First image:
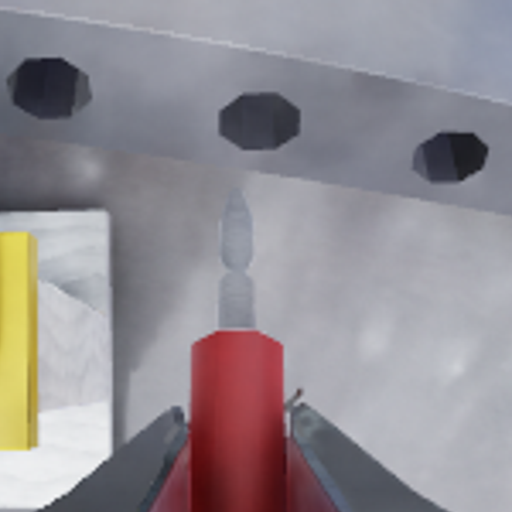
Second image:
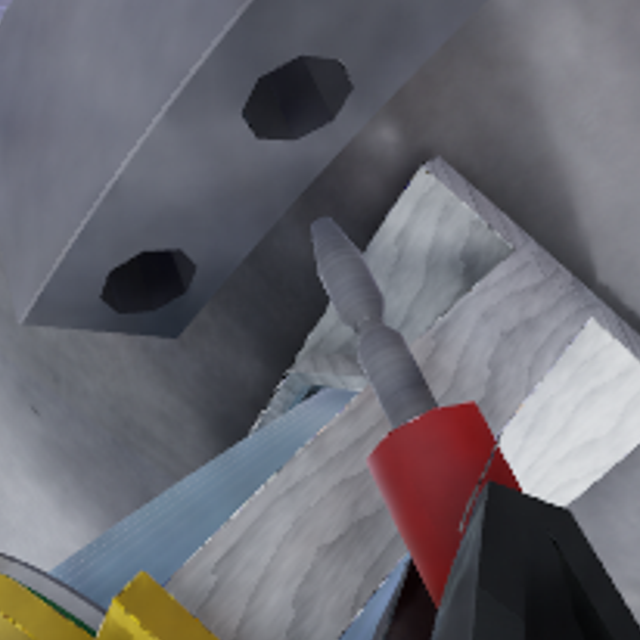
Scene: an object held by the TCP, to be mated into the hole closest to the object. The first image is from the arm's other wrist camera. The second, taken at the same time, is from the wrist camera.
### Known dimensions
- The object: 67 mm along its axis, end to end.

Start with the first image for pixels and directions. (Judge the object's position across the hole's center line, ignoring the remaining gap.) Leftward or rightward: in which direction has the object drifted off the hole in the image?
Leftward

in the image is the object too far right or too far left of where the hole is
too far left

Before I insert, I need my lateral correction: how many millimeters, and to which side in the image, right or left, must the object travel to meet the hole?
4.7 mm, right

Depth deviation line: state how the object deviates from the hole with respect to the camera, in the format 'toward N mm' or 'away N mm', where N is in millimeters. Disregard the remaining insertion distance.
toward 1.7 mm
